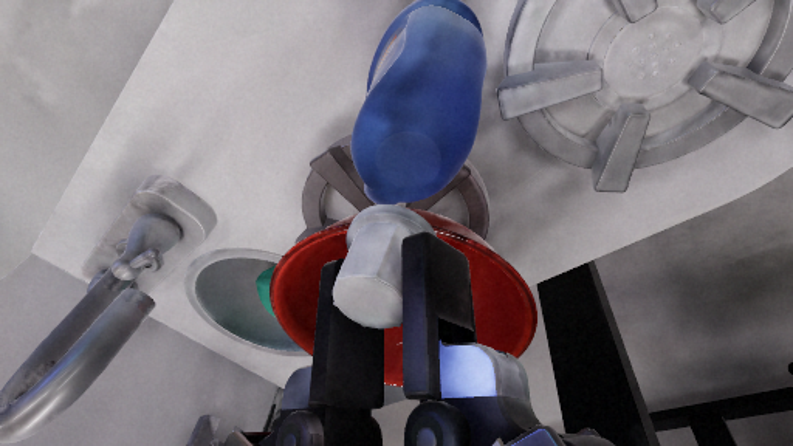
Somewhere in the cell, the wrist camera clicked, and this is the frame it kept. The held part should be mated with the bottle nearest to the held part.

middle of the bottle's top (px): (407, 163)

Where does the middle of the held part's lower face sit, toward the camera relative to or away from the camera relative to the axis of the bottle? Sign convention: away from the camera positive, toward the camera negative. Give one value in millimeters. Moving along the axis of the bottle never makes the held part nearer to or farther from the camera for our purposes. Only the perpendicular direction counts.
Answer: 5

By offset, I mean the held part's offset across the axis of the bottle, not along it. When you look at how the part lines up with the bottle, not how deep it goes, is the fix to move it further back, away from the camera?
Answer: No
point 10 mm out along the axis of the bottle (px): (404, 179)
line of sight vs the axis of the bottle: 32 degrees
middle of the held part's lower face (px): (394, 240)
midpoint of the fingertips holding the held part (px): (392, 257)
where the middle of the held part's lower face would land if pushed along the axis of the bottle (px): (406, 175)
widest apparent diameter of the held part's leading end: 92 px
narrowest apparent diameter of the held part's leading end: 67 px

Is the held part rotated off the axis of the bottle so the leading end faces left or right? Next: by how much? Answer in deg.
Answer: 8 degrees right
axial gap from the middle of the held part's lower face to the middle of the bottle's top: 33 mm
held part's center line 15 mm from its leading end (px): (379, 278)
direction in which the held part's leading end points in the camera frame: [0.25, -0.60, 0.76]
